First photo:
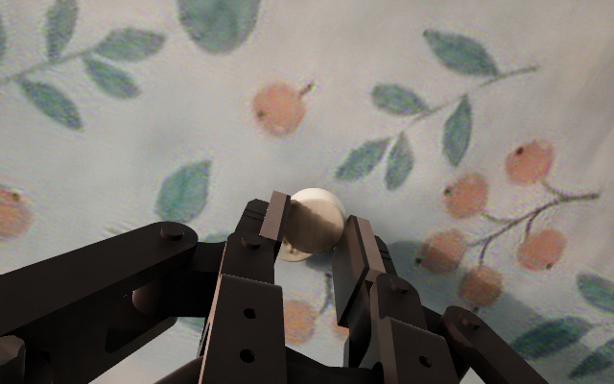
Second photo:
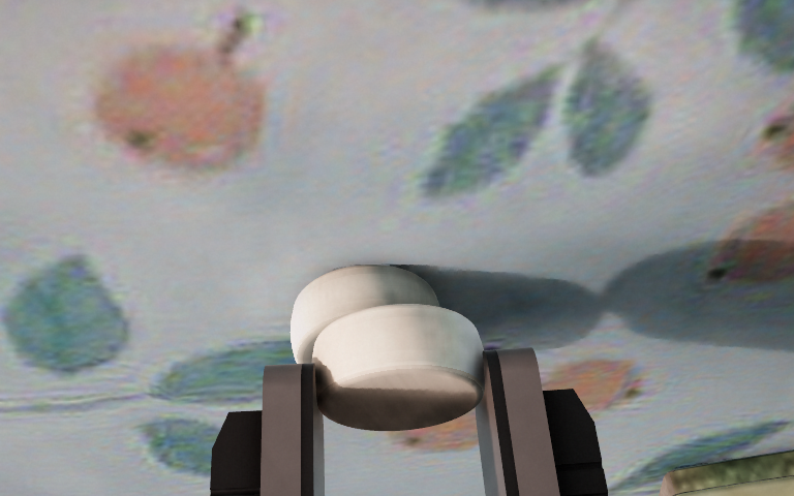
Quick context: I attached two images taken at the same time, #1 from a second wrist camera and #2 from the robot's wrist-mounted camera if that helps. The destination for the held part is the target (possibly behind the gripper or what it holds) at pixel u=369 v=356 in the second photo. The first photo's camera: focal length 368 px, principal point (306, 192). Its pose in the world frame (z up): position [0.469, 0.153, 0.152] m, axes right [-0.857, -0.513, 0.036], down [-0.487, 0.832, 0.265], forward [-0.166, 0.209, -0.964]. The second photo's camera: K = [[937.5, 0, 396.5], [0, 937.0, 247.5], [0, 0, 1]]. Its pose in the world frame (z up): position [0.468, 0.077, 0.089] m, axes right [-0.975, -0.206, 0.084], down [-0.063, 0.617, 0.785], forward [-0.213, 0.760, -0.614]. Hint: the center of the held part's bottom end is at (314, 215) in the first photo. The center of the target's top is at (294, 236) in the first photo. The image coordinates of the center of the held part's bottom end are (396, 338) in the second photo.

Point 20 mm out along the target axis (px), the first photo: (294, 258)
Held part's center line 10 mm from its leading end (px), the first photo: (314, 227)
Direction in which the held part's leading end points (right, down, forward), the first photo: [0.01, -0.37, 0.93]
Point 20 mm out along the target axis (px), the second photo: (378, 473)
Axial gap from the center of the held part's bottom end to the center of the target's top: 5.3 mm
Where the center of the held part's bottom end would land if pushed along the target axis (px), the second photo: (393, 308)
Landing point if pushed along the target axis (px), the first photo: (313, 211)

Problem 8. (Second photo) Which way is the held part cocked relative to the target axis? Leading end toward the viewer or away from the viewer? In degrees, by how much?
Toward, 7 degrees

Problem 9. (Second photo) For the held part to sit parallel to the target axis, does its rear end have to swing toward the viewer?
Yes

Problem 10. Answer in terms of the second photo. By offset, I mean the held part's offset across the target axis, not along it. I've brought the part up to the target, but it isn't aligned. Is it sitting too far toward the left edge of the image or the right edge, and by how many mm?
The right edge, 4.3 mm

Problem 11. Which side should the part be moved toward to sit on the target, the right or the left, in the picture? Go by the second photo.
left

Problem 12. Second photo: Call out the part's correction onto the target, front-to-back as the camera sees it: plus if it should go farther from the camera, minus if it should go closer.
+13.0 mm

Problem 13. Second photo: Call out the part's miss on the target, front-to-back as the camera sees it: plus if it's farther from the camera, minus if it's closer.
-13.0 mm

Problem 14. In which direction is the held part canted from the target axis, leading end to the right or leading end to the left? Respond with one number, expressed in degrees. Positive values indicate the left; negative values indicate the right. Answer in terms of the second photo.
-1
